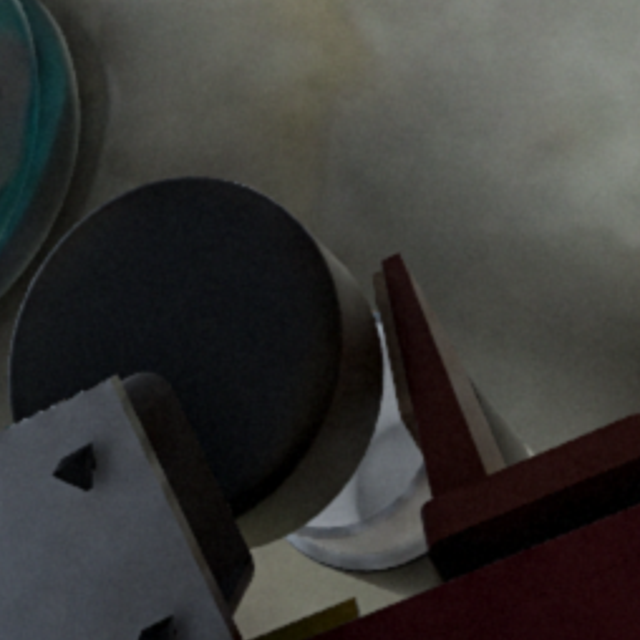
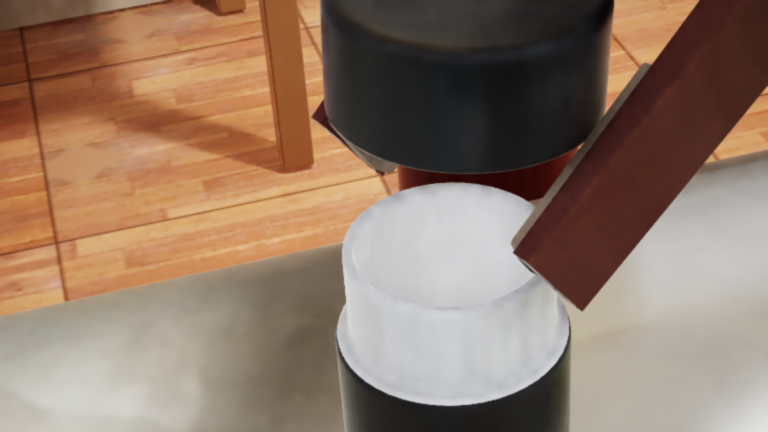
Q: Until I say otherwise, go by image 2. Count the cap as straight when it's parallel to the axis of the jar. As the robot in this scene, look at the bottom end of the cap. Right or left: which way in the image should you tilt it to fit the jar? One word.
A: right
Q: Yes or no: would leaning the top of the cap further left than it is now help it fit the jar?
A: yes
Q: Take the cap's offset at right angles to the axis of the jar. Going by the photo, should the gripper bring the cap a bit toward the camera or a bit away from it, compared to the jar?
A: A bit away from the camera, 3 mm.
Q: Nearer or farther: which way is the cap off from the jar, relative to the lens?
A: Nearer
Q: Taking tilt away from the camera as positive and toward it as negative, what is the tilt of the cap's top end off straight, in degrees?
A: +2°
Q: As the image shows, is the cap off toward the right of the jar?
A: Yes
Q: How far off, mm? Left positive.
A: -4 mm
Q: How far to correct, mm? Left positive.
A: 4 mm
